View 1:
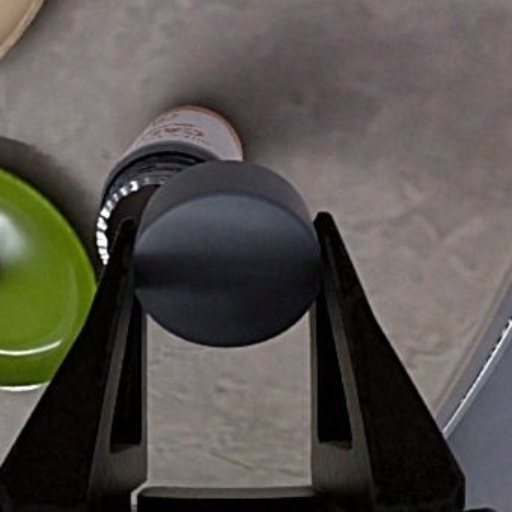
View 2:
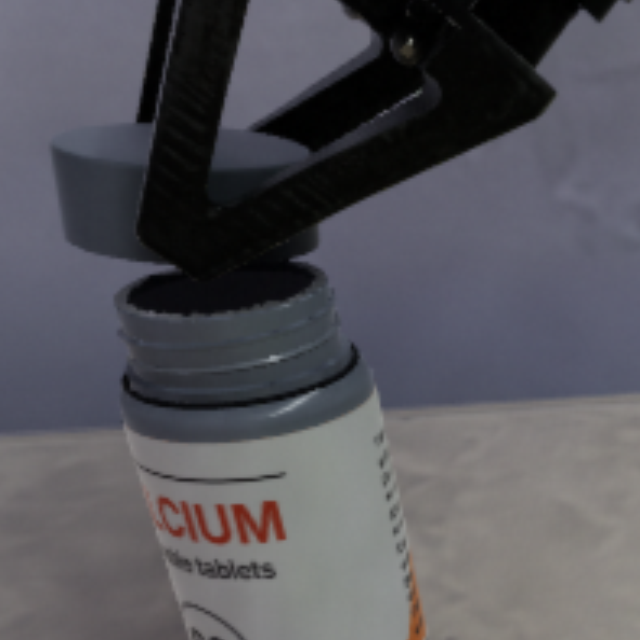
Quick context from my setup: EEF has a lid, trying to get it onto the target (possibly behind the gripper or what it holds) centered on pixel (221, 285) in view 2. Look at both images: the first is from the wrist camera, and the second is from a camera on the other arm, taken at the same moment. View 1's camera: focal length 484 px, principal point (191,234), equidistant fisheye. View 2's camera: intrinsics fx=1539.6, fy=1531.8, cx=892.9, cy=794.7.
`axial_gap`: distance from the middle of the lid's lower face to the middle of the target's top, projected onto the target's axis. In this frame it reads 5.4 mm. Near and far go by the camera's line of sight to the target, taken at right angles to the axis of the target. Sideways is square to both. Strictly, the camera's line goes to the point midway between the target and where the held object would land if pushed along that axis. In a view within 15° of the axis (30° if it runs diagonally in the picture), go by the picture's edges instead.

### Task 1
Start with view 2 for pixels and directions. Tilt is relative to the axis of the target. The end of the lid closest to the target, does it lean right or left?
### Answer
It leans left.

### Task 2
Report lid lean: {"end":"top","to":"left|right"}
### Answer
{"end":"top","to":"right"}

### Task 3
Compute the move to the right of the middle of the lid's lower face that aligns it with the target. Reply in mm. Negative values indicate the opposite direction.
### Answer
2.6

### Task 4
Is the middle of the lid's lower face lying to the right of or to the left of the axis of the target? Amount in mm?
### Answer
left, 2.6 mm

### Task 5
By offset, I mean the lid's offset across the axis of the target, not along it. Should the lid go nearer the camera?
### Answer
Yes

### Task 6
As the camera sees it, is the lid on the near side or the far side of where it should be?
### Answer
the far side
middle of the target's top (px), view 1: (163,242)
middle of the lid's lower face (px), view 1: (226,241)
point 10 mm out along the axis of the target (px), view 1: (158,257)
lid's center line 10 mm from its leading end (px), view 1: (226,261)
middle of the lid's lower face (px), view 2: (195,236)
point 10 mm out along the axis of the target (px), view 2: (208,234)
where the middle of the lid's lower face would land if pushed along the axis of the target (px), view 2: (202,263)
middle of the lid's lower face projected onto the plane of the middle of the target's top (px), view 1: (226,233)

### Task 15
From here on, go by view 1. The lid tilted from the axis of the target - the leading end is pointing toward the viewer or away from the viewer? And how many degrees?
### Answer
toward, 8°

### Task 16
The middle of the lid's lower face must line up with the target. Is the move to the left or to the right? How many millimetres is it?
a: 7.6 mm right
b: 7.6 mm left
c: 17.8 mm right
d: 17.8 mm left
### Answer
d

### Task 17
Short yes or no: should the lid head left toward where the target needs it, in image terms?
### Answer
Yes
